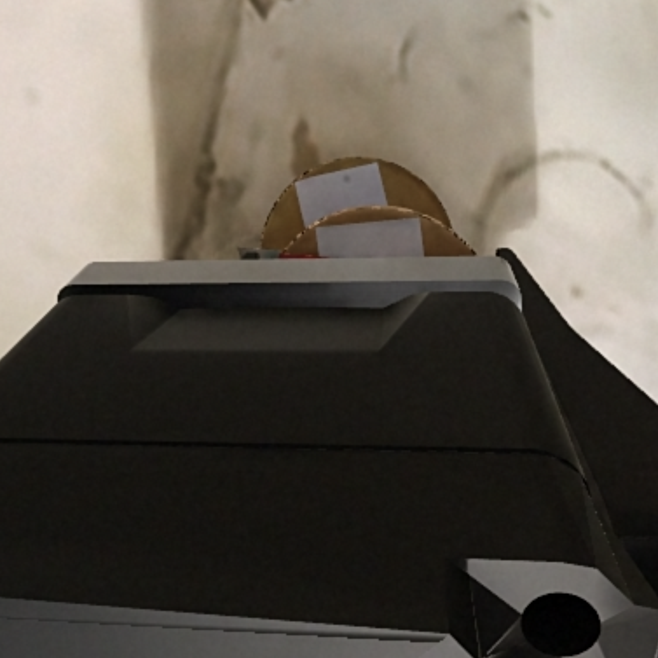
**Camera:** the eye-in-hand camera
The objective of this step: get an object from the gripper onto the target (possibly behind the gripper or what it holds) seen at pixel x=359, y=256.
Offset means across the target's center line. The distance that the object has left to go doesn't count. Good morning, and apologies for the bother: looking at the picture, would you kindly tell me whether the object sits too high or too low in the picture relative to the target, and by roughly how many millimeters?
Too low, by 9.7 mm

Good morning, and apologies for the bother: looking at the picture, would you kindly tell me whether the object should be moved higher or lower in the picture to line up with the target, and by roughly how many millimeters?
Higher, by 9.7 mm

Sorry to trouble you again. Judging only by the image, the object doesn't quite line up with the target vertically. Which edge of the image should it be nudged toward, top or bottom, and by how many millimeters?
Top, 9.7 mm

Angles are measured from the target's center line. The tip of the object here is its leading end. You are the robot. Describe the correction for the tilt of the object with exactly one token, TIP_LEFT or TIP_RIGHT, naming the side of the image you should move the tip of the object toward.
TIP_LEFT

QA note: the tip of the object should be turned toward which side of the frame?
Left

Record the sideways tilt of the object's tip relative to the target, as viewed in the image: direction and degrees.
Right, 13°

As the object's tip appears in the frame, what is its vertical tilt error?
Tip tilted up

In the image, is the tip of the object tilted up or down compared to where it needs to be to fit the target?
up

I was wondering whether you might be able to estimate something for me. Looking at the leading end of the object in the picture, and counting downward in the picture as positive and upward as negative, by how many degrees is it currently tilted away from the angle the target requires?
-7°
